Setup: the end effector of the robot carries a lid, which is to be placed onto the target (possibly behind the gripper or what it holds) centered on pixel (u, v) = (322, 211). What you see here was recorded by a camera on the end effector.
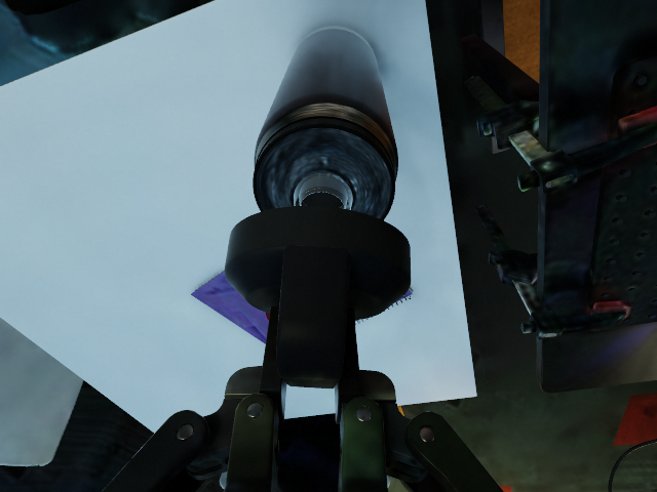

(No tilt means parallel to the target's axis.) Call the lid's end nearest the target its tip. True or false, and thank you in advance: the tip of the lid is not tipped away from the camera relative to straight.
True

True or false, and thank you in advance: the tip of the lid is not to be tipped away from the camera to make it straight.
False

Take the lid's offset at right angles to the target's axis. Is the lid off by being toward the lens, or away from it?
Toward the lens, 3.7 mm.

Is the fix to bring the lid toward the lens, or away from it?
Away from the lens, 3.7 mm.
